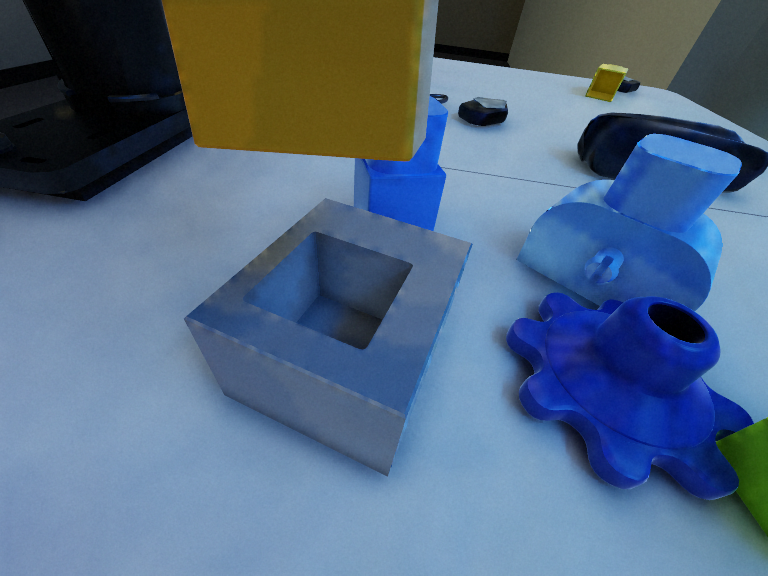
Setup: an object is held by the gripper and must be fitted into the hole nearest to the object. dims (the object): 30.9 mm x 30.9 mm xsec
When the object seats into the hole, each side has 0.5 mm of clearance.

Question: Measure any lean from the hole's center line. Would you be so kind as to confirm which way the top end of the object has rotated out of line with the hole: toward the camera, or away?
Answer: Away
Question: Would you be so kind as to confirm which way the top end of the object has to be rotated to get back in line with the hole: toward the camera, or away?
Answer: Toward
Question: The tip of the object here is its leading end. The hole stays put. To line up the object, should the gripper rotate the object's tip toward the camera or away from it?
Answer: Rotate the tip 14.9° away from the camera.
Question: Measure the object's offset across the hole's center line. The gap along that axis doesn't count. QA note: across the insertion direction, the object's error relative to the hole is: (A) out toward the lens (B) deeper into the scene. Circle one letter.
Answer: A
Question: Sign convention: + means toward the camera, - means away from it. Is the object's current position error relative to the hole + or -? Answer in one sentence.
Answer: The error is +.
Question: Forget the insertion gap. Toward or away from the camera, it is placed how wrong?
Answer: Too much toward the camera
